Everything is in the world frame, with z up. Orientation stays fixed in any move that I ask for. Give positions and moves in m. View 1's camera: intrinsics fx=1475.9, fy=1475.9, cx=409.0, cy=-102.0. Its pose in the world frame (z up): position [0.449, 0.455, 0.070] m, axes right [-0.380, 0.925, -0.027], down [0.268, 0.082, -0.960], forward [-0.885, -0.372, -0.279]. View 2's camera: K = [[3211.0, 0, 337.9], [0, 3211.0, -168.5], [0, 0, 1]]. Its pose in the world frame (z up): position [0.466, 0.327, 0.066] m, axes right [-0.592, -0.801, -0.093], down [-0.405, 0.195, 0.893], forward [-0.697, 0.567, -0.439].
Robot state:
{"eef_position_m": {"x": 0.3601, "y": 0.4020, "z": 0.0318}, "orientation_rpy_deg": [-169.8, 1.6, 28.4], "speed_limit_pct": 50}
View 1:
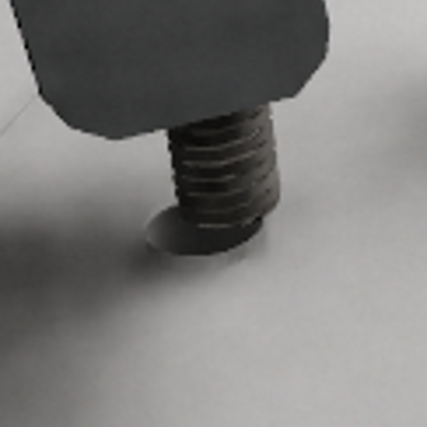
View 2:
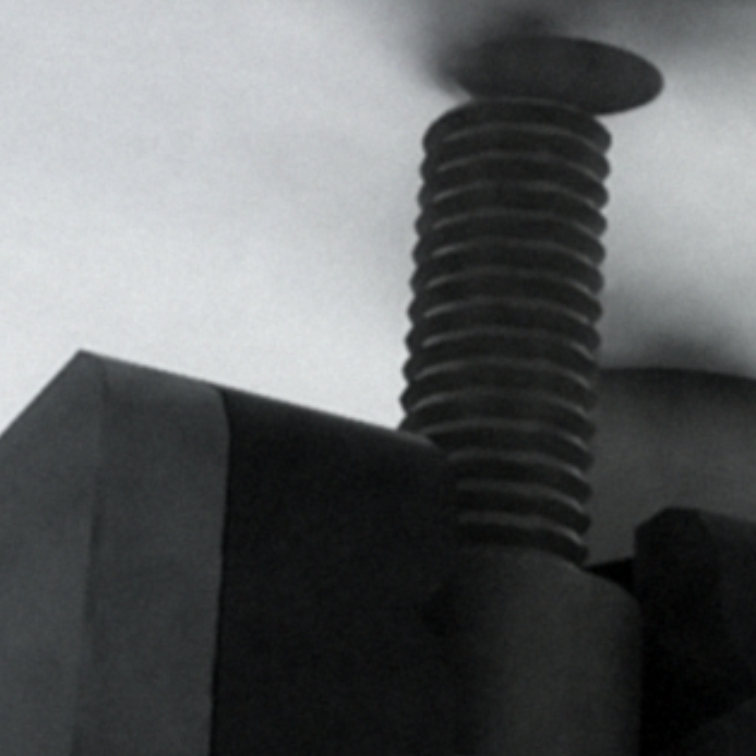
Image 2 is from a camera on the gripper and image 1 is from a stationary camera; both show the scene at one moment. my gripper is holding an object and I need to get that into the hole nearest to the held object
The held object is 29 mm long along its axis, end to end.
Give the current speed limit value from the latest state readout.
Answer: 50%
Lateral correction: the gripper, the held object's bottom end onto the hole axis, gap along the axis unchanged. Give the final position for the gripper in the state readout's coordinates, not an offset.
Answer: {"x": 0.3606, "y": 0.3998, "z": 0.0318}
